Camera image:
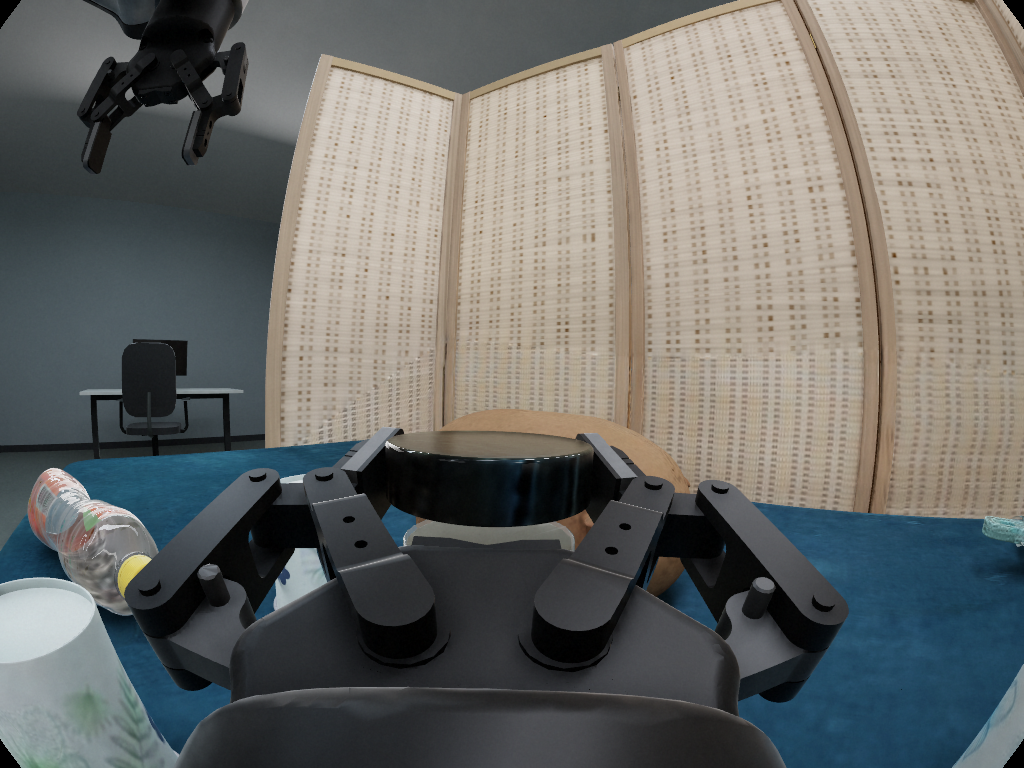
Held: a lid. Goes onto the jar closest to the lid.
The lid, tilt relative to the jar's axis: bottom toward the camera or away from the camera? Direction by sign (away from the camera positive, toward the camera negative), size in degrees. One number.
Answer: -1
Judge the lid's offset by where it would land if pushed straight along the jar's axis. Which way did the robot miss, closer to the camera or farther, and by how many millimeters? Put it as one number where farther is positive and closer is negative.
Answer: -4.2 mm
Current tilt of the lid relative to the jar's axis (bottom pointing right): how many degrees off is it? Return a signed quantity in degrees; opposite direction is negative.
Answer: -1
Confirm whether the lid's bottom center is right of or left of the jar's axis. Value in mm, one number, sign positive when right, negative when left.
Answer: -0.2
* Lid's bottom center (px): (488,494)
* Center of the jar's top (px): (488,535)
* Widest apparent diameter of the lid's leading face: 204 px
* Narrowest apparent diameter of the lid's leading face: 53 px
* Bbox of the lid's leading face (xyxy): [386, 474, 590, 527]
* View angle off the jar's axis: 69 degrees
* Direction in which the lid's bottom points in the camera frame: [-0.03, 1.00, 0.00]
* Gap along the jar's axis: 15.6 mm
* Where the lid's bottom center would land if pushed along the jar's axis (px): (488,540)
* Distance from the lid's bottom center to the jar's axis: 4.2 mm
